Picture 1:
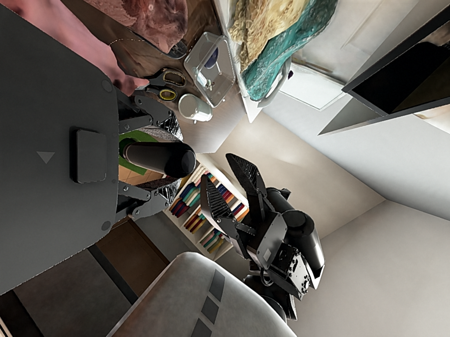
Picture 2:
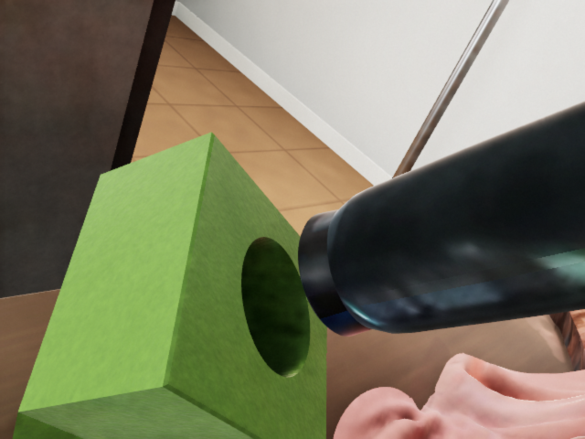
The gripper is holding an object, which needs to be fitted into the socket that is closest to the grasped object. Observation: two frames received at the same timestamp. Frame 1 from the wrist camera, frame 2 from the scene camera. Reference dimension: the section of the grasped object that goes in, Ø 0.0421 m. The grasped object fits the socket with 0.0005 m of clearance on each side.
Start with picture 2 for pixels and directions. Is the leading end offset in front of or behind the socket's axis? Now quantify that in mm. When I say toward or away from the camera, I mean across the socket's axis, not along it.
1 mm behind
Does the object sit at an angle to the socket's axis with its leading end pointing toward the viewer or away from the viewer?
away
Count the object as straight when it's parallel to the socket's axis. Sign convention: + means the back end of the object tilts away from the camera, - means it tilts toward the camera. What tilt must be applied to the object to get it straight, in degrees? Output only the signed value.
+11
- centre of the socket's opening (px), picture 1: [131, 149]
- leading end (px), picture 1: [134, 152]
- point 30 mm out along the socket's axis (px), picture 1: [137, 150]
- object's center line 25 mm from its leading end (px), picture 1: [142, 154]
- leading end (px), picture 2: [334, 274]
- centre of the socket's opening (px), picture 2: [279, 305]
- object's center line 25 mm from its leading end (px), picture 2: [410, 253]
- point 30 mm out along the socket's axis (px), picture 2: [370, 284]
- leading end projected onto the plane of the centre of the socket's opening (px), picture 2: [276, 287]
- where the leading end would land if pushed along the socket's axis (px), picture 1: [131, 152]
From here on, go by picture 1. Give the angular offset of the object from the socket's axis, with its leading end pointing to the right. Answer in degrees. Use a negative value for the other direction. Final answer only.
-11
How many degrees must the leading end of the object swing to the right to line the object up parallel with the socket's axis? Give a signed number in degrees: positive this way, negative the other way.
11
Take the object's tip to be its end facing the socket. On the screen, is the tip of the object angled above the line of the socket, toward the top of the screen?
Yes
